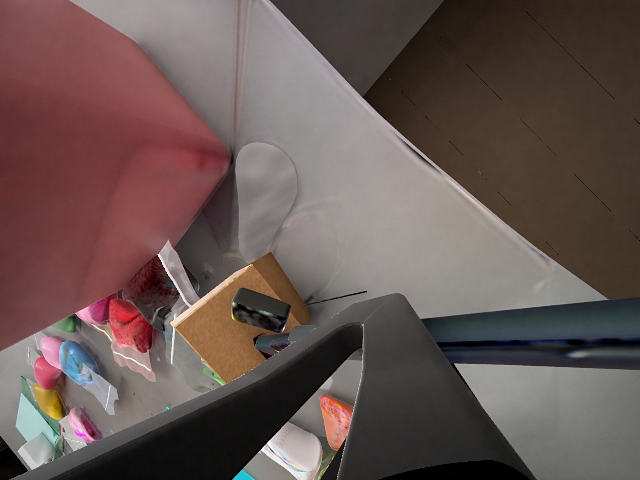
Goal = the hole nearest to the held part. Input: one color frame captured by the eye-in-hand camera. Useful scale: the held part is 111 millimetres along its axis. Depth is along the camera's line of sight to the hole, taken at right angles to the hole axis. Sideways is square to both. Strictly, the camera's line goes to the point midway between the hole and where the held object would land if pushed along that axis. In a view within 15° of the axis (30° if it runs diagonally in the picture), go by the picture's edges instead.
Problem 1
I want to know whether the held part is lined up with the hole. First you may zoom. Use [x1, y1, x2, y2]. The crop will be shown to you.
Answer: [220, 280, 320, 380]
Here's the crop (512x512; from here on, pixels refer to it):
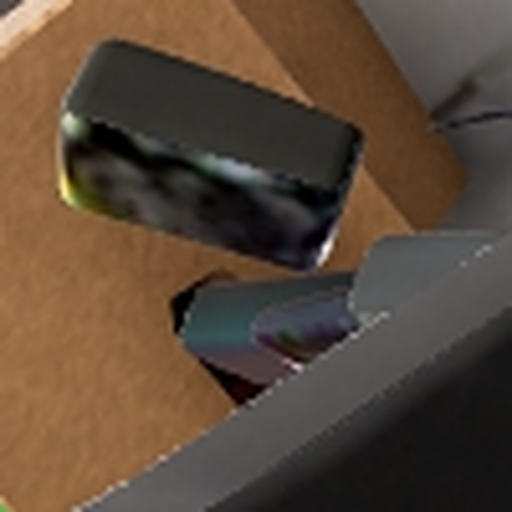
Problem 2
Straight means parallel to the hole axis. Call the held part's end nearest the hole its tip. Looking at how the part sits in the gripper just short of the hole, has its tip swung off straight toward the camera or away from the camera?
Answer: Its tip has swung 6° toward the camera.
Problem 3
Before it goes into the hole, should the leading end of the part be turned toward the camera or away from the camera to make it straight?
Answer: away
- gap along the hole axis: 1.5 mm
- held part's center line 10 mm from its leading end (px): (310, 340)
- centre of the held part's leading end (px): (246, 342)
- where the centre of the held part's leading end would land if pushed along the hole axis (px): (240, 340)
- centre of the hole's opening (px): (243, 348)
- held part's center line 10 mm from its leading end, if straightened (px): (292, 358)
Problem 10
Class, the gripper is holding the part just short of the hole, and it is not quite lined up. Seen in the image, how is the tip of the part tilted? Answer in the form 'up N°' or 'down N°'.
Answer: down 9°
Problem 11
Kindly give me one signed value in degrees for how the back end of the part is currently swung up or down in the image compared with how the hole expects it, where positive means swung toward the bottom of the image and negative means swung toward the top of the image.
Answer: -9°
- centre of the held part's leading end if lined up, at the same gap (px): (249, 350)
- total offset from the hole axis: 0.7 mm
